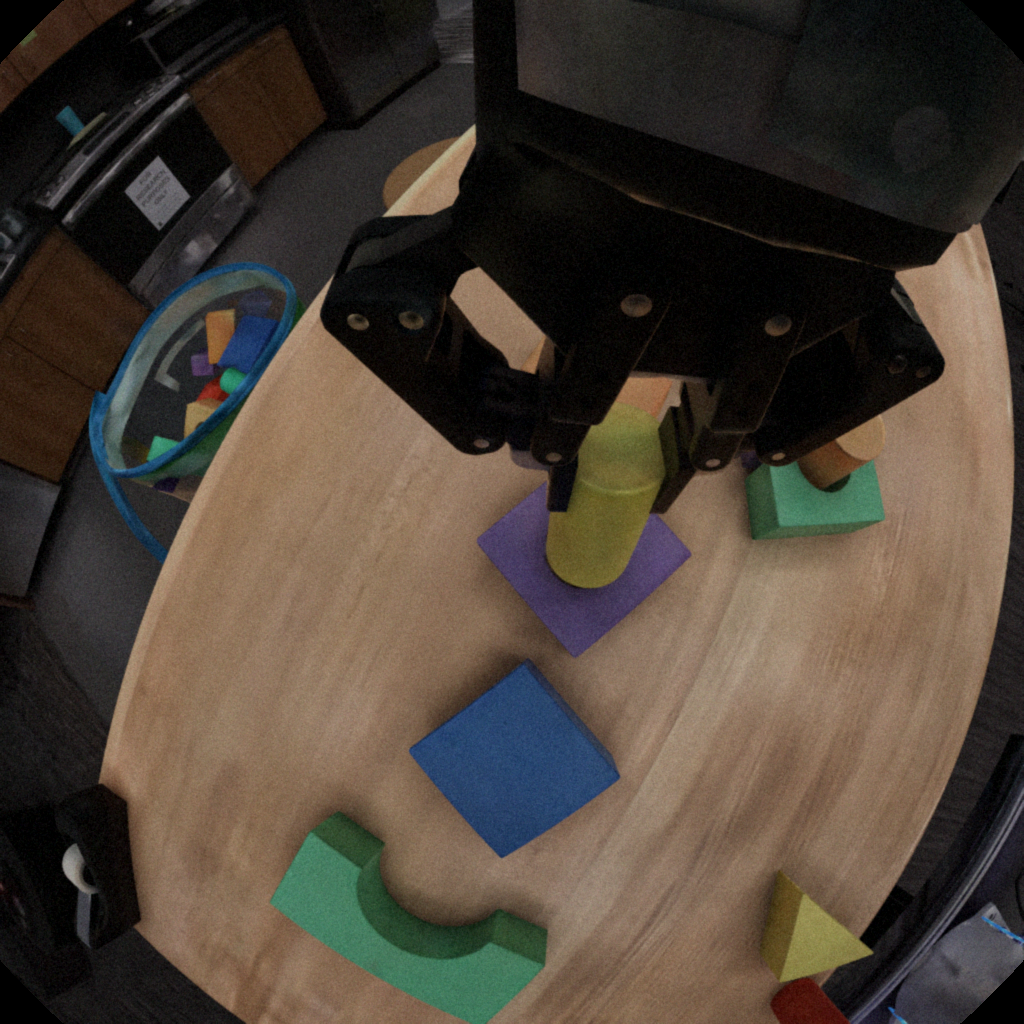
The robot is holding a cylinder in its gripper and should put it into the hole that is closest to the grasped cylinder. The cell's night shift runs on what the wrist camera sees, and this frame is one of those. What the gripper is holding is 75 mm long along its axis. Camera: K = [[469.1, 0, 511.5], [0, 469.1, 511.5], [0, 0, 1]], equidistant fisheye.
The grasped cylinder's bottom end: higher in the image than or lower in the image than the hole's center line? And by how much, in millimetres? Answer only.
2.7 mm lower

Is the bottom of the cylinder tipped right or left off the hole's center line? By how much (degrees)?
5 deg left

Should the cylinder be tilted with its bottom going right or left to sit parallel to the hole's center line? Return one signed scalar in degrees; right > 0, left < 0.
5

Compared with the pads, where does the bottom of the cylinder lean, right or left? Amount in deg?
0 deg

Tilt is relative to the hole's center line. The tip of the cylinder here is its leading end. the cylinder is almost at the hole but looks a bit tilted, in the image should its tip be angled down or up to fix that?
its tip should be angled up.

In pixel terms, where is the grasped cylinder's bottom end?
(587, 549)

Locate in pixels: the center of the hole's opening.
(584, 547)

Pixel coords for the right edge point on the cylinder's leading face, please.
(628, 550)

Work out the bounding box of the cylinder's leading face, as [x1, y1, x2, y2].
[546, 513, 628, 588]

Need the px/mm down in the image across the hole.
2.1

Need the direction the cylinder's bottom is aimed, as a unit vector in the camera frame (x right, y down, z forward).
[0.01, 0.52, 0.85]

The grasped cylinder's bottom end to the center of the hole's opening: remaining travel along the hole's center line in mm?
Unclear from nearly end-on: probably 7 to 31 mm. A side view would help.

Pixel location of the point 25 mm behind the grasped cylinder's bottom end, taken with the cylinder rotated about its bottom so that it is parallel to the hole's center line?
(591, 540)

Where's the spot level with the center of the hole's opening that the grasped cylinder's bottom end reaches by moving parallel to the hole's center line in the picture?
(586, 553)

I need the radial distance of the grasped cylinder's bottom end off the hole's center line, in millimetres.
2.8
